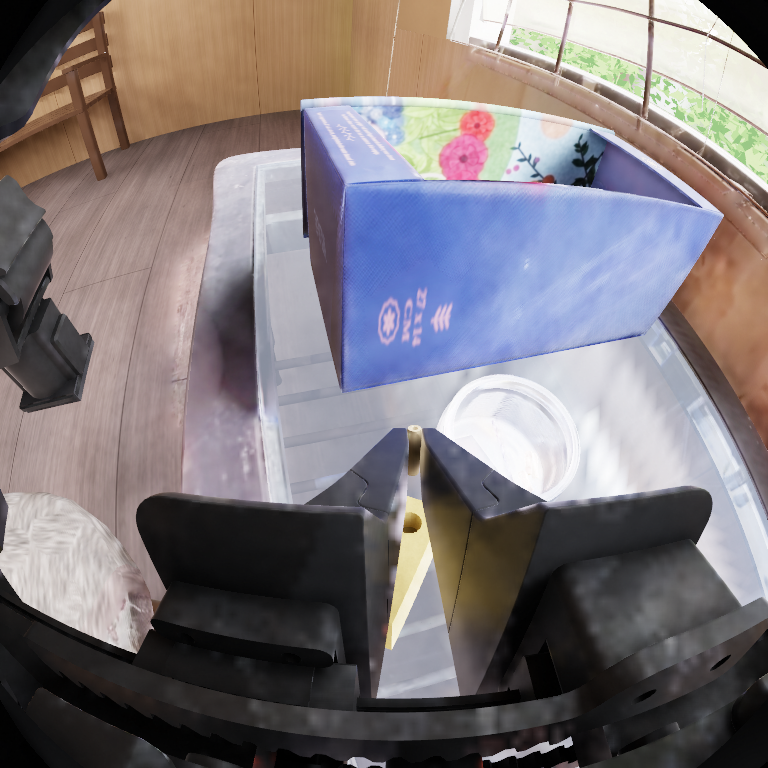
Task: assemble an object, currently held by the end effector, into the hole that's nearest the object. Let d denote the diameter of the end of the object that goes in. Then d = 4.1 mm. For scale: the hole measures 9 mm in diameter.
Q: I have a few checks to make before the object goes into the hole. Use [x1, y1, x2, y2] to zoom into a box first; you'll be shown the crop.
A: [340, 420, 490, 570]
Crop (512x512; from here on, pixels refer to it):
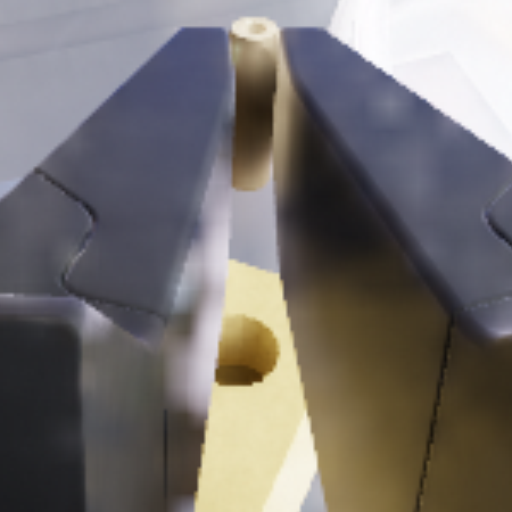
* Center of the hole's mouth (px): (235, 350)
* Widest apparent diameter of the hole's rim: 89 px
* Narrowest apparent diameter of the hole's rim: 71 px
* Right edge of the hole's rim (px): (280, 352)
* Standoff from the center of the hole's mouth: 25.9 mm
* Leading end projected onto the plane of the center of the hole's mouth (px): (237, 345)
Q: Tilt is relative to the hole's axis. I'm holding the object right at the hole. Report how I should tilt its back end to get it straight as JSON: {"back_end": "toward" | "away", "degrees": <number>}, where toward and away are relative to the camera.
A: {"back_end": "toward", "degrees": 11.6}
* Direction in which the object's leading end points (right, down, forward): [0.00, 0.92, 0.39]
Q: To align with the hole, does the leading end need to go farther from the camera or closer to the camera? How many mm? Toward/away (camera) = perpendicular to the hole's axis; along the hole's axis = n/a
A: Closer, 0.6 mm
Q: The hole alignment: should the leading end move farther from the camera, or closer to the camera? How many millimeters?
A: Closer, 0.6 mm
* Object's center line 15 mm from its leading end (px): (254, 33)
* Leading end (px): (247, 179)
